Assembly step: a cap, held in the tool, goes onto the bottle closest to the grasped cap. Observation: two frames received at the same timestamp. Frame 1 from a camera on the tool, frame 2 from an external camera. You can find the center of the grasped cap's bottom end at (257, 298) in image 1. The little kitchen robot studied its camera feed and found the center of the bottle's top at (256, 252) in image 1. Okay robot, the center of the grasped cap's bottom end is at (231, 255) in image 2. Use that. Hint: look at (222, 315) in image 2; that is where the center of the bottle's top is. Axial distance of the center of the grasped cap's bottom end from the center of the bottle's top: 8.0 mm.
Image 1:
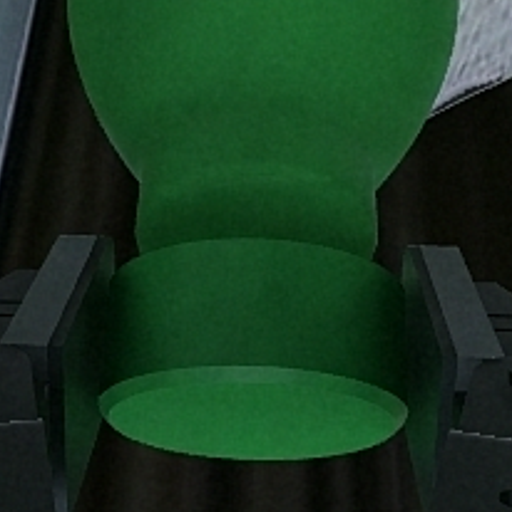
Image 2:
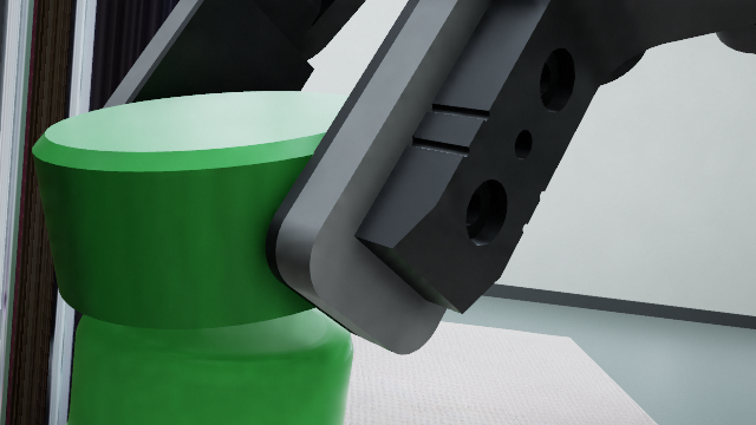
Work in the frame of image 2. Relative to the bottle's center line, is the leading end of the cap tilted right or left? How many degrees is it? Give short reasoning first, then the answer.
Leading end at (231, 255)
10 mm back along its center line: (223, 177)
If it were straight, that would be at (241, 175)
The difference has a component of 17.3 px left
At about 8.43 px/mm, that's 17.3 / 8.43 = 2.1 mm
Its back end leans asin(2.1 / 10) = 12° that way, so its leading end points right
So: right, 12°
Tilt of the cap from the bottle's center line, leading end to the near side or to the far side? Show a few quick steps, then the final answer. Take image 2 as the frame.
If it were straight, the cap would be seen about 77° from end-on
It's seen about 70° from end-on
Its back end leans 77 - 70 = 7° to the near side, so its leading end points to the far side
So: far side
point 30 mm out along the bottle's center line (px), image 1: (250, 444)
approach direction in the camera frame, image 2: [-0.14, 0.98, 0.14]
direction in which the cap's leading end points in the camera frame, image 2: [0.04, 0.95, 0.31]
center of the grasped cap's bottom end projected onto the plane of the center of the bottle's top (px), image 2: (224, 316)
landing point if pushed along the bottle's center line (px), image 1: (258, 252)
